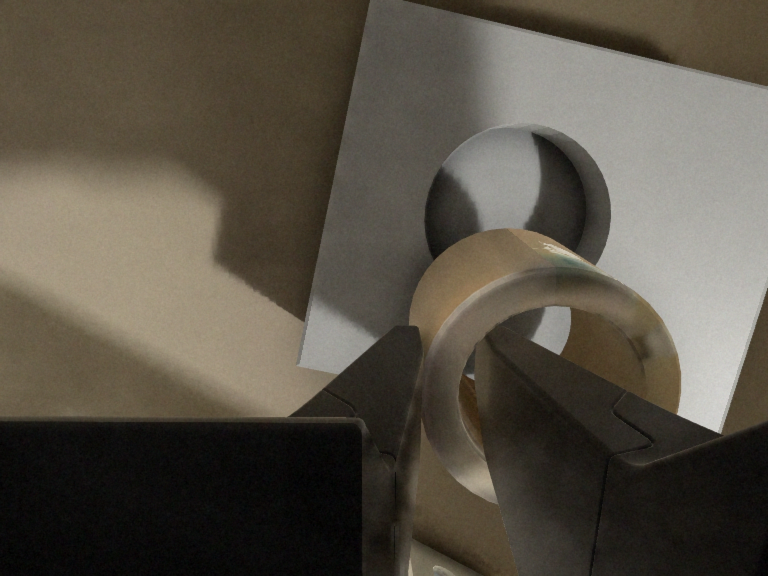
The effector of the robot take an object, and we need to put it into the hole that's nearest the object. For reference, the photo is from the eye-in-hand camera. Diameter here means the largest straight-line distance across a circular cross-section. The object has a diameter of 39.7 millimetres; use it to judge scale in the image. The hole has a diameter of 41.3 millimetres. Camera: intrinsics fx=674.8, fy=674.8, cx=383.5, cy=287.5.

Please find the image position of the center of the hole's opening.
(517, 219)

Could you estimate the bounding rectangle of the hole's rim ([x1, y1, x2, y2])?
[425, 123, 610, 310]

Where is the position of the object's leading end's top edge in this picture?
(508, 228)

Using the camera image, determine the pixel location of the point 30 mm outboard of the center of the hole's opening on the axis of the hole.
(553, 231)

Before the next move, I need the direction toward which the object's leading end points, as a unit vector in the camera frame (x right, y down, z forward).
[0.00, -0.23, 0.97]

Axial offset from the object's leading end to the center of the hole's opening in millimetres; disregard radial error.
Hard to tell from nearly end-on: probably 0 to 16 mm. A look from the side would settle it.

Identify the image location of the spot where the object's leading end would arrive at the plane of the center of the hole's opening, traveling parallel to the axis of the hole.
(494, 311)

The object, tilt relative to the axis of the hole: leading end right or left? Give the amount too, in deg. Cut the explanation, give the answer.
Right, 1 degree

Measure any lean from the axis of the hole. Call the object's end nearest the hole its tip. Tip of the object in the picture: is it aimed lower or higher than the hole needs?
higher

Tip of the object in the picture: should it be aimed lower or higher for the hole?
lower

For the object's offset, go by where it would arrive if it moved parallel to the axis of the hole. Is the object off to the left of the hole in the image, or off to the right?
It's off to the left.

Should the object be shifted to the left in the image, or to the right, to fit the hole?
It should be shifted to the right.

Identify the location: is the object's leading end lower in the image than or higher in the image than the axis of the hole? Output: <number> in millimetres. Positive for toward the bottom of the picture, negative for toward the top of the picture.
20.8
